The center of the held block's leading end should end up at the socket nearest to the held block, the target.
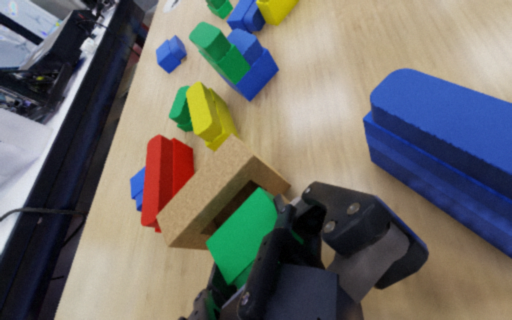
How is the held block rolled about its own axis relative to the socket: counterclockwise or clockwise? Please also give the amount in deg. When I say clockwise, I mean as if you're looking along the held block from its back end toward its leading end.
Clockwise, 1°
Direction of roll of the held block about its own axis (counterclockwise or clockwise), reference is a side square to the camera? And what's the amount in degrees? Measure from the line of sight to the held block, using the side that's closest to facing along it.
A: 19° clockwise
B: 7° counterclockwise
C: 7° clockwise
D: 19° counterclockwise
D
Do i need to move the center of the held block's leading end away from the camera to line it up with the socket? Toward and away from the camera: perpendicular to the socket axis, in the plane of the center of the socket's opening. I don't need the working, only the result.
Yes
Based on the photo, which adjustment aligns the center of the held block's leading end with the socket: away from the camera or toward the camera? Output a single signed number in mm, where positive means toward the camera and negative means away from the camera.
-7.9
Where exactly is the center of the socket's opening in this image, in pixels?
[235, 210]
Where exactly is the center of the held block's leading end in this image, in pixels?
[241, 218]
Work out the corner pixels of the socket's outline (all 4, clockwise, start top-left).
[250, 179], [267, 190], [222, 237], [199, 233]
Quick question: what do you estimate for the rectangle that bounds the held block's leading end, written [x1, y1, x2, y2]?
[204, 186, 274, 245]
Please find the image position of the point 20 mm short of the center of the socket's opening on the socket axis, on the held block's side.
[246, 227]
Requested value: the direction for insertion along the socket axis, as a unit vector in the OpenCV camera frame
[-0.55, -0.57, 0.61]
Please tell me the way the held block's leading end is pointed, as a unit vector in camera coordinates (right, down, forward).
[-0.55, -0.58, 0.60]
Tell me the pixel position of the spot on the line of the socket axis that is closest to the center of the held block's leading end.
[243, 222]
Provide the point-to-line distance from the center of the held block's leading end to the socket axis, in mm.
7.9 mm
